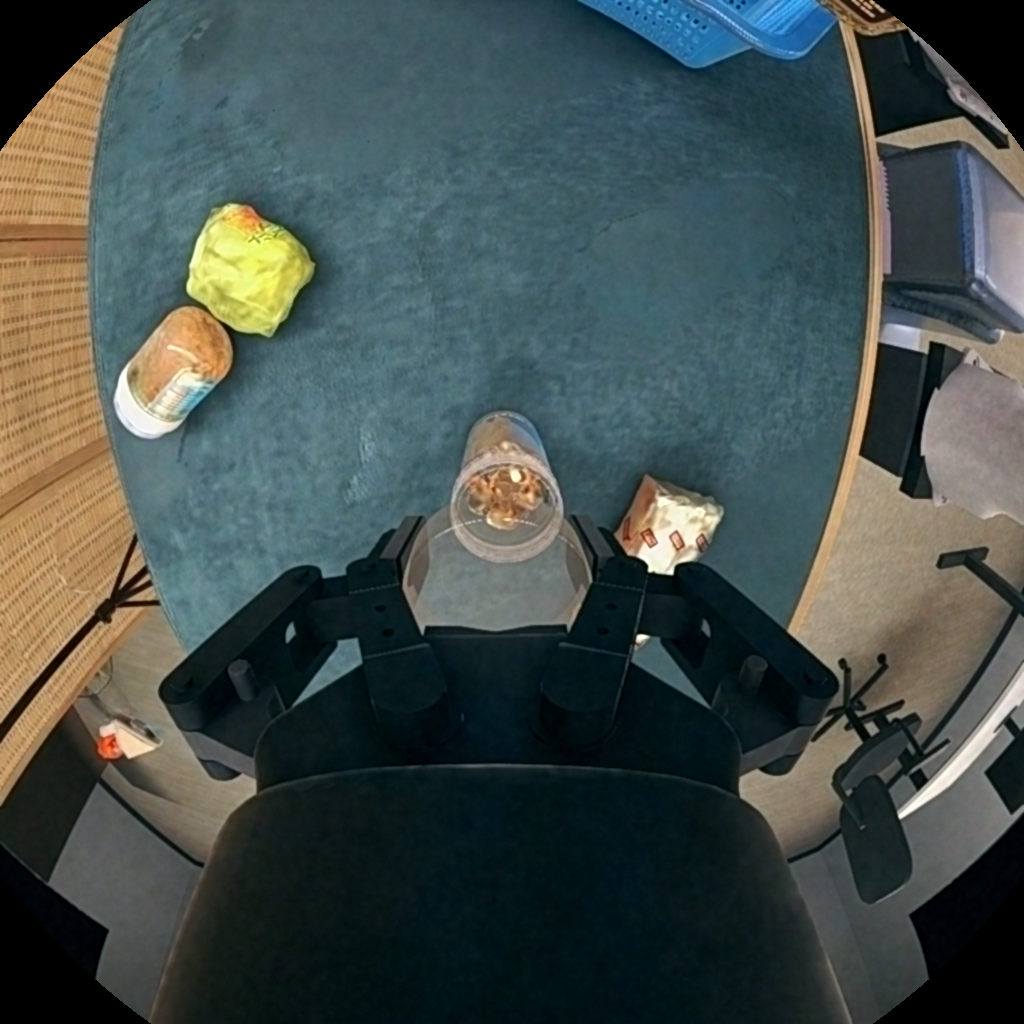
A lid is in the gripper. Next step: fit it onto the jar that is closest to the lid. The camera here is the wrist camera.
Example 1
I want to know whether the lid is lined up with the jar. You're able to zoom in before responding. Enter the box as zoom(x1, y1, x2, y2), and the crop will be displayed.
zoom(300, 270, 740, 710)
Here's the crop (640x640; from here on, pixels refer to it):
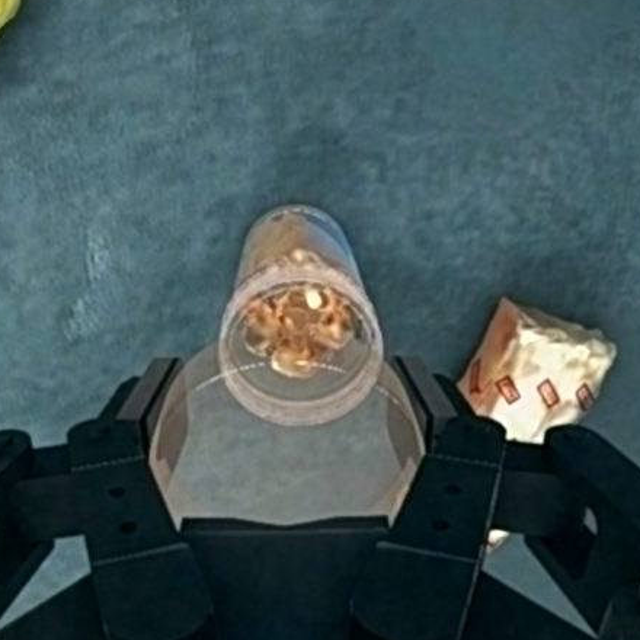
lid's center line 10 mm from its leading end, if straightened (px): [287, 468]
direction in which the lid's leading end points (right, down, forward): [-0.04, -0.44, 0.90]
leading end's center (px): [287, 440]
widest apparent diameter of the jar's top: 166 px
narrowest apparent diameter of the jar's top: 148 px
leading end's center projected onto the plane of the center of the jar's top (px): [286, 309]
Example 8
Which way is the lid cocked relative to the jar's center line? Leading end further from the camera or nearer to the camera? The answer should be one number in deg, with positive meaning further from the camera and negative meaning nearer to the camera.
0
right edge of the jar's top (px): [383, 353]
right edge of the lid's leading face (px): [413, 435]
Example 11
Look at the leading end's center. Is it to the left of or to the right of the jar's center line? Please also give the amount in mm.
4 mm left
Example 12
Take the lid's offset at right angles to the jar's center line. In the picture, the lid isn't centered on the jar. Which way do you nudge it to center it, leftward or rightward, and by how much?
Rightward, 4 mm
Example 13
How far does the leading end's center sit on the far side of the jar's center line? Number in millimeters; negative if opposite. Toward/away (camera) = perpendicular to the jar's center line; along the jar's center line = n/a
-17
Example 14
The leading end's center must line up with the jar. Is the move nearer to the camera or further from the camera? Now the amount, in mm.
17 mm further
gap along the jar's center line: 75 mm
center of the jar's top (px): [300, 356]
